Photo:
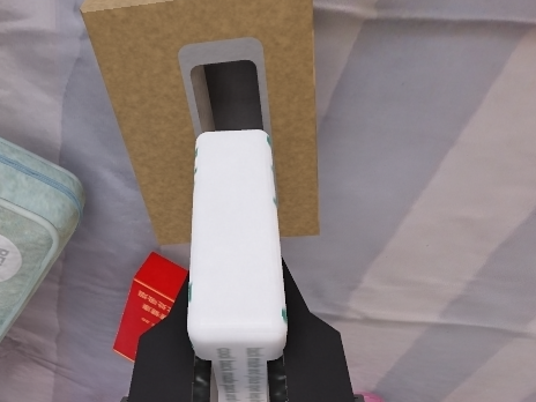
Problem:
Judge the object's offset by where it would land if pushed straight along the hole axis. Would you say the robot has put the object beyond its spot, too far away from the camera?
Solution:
No
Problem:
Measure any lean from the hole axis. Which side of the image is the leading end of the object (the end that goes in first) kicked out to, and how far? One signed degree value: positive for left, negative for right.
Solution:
2°
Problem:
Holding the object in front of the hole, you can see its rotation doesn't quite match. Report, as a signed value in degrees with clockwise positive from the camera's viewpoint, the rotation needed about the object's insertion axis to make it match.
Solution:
-5 degrees
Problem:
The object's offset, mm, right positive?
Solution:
1 mm
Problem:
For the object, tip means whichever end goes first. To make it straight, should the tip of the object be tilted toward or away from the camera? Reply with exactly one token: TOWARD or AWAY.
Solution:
AWAY
